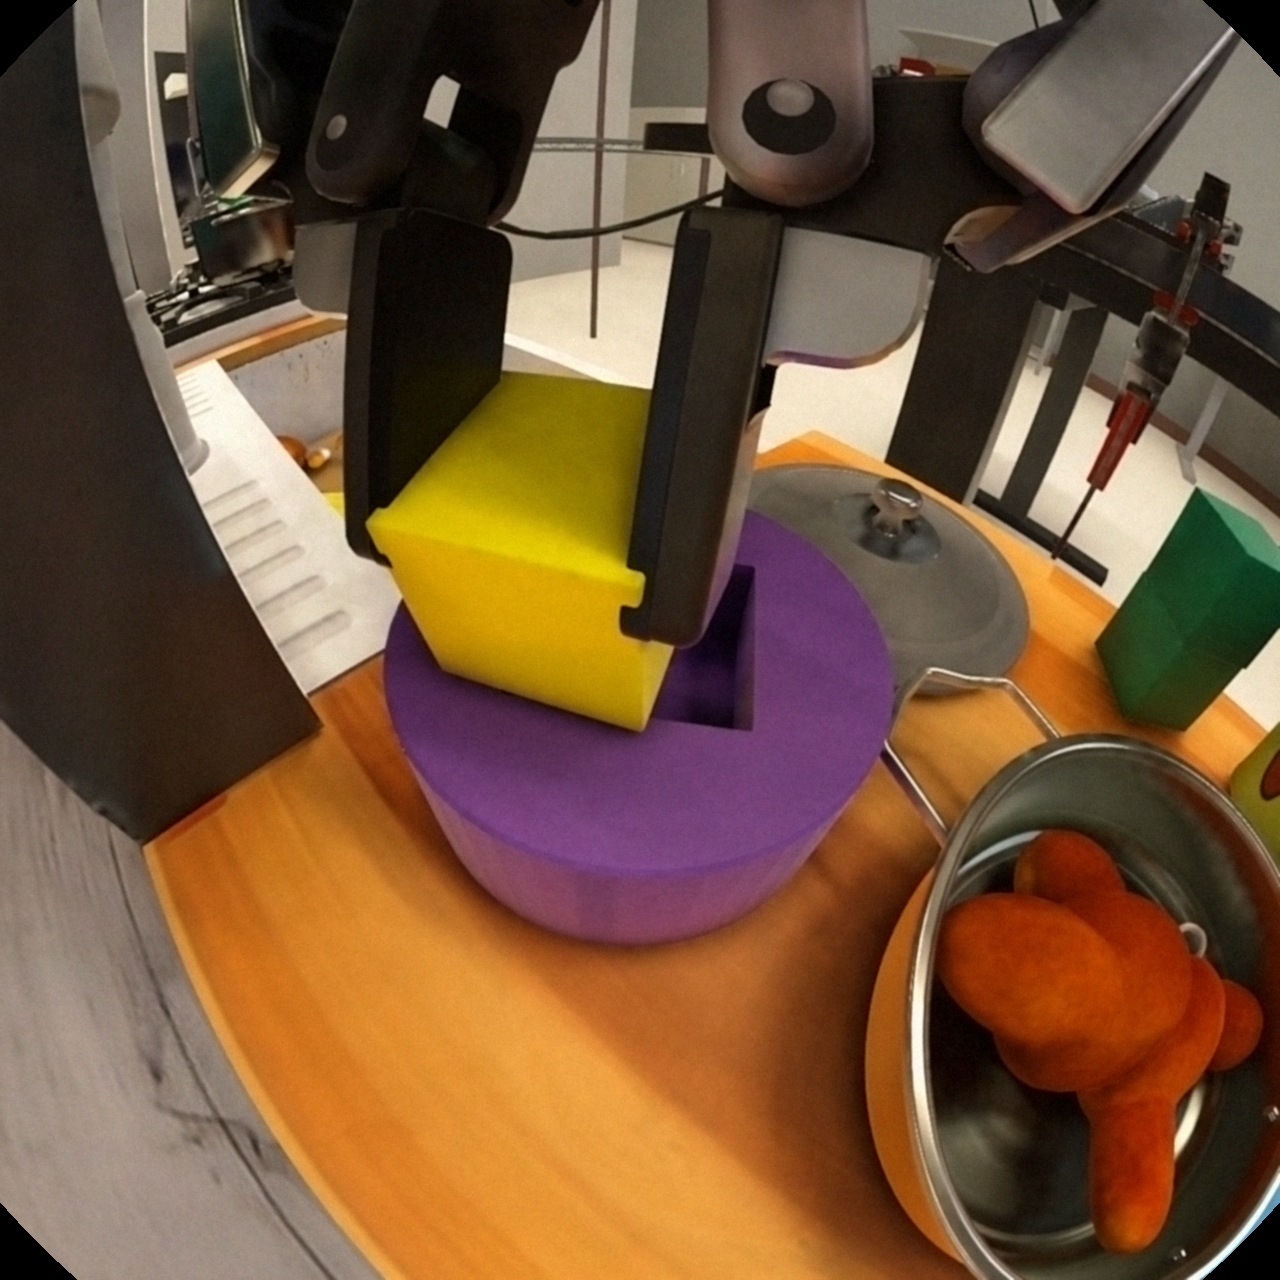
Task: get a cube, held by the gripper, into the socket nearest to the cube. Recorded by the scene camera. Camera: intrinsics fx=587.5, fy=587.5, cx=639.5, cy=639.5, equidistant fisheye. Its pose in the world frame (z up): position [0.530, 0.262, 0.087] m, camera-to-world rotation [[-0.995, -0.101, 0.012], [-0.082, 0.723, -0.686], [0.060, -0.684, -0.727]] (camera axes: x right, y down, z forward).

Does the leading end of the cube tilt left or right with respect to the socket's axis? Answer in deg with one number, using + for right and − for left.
4

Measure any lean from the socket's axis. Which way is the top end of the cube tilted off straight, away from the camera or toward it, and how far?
Toward the camera, 10 degrees

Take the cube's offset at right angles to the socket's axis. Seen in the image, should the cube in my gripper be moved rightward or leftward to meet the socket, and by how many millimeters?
Rightward, 9.4 mm

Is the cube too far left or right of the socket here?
left

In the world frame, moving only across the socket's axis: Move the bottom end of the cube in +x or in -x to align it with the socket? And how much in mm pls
9.2 mm -x

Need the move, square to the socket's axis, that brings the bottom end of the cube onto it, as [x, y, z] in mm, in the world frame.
[-9.2, -2.7, 0.0]

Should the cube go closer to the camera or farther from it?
Farther

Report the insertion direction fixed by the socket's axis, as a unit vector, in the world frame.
[0.00, 0.00, -1.00]

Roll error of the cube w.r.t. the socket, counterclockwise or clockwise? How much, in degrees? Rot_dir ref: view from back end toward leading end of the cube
10° clockwise

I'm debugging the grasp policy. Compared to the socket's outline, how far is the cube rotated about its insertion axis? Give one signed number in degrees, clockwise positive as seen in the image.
10°

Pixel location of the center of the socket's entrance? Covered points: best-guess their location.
(643, 622)

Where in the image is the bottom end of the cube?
(578, 612)

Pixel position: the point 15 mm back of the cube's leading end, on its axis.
(565, 538)

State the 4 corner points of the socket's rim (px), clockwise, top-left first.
(561, 539), (755, 566), (753, 732), (501, 693)

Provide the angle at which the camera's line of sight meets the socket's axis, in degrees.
45

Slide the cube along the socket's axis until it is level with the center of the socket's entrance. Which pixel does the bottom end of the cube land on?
(578, 629)
